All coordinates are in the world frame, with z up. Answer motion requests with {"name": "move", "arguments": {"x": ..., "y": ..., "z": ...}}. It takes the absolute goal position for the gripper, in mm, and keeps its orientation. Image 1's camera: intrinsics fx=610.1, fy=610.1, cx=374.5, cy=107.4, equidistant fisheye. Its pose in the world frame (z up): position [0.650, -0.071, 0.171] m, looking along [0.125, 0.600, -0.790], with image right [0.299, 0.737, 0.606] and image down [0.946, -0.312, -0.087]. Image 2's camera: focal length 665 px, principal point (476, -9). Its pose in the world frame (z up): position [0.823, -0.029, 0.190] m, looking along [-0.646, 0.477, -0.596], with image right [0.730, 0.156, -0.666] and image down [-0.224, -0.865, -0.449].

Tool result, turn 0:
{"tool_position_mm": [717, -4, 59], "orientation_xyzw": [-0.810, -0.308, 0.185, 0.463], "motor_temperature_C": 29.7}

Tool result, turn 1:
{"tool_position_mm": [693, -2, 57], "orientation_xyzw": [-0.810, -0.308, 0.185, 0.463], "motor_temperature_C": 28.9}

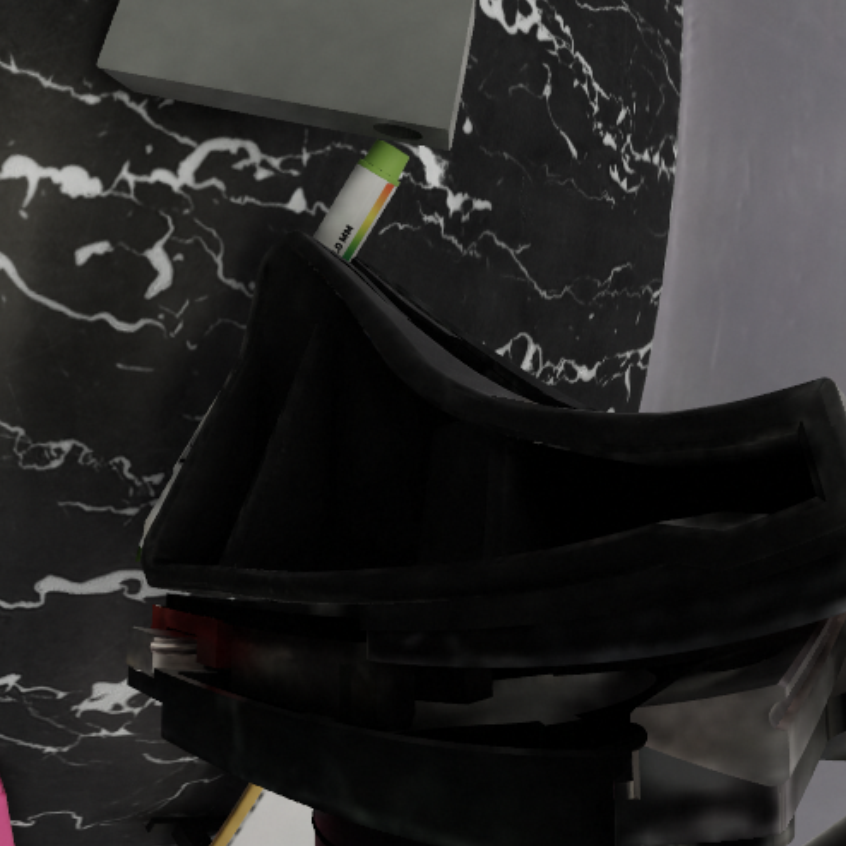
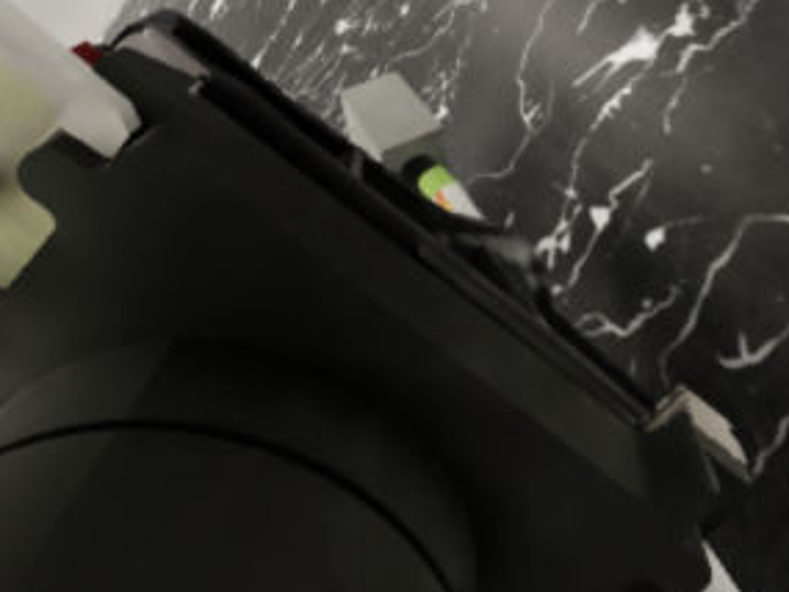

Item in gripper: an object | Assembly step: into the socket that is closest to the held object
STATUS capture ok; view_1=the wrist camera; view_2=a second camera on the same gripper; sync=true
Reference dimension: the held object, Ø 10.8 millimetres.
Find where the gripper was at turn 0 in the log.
[717, -4, 59]

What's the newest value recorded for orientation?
[-0.810, -0.308, 0.185, 0.463]

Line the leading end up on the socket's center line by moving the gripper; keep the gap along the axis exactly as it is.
{"name": "move", "arguments": {"x": 692, "y": -3, "z": 59}}
